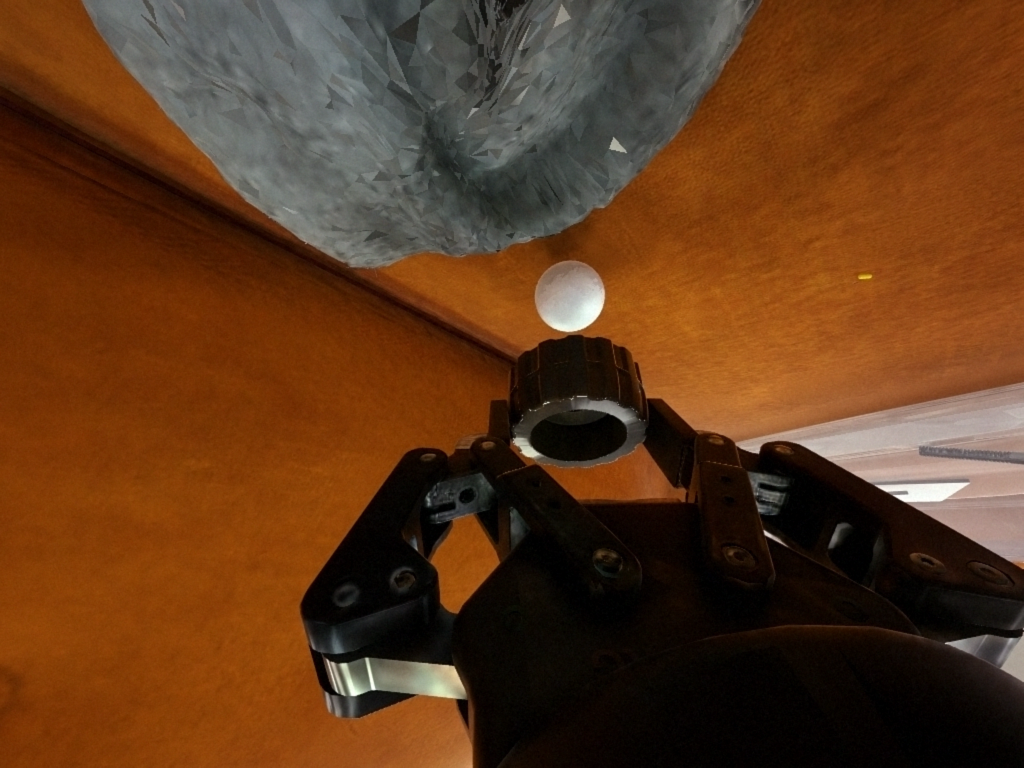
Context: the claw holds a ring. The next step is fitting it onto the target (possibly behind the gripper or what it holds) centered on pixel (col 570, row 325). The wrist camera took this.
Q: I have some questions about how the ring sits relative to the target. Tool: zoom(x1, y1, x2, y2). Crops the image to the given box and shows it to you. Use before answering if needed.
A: zoom(440, 270, 680, 510)
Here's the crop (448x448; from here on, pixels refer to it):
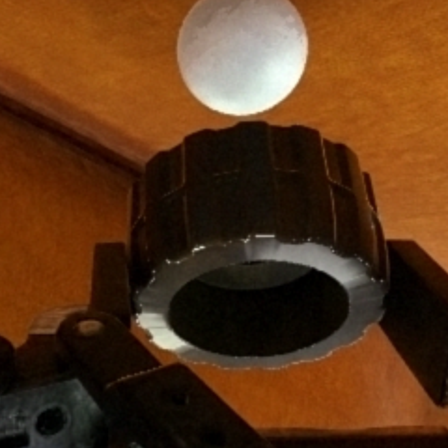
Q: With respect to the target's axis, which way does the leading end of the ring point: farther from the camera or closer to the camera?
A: farther
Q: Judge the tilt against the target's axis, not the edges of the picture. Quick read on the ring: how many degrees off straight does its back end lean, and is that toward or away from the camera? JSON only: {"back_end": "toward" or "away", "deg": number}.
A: {"back_end": "toward", "deg": 14}
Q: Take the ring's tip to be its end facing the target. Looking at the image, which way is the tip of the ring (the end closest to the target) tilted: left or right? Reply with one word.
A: left
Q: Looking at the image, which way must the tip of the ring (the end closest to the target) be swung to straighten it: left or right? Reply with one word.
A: right
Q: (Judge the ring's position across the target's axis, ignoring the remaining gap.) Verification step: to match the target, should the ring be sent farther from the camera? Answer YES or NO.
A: YES
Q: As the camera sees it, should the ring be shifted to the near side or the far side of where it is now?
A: the far side
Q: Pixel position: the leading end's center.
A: (246, 207)
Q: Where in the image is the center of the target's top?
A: (244, 103)
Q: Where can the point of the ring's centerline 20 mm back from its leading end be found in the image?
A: (253, 271)
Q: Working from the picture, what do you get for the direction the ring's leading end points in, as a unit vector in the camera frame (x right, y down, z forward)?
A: [0.03, -0.77, 0.64]
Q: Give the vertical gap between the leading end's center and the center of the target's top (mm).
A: 34
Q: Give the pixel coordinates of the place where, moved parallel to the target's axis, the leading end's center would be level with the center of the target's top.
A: (241, 97)
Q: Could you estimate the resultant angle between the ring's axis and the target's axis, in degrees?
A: 15
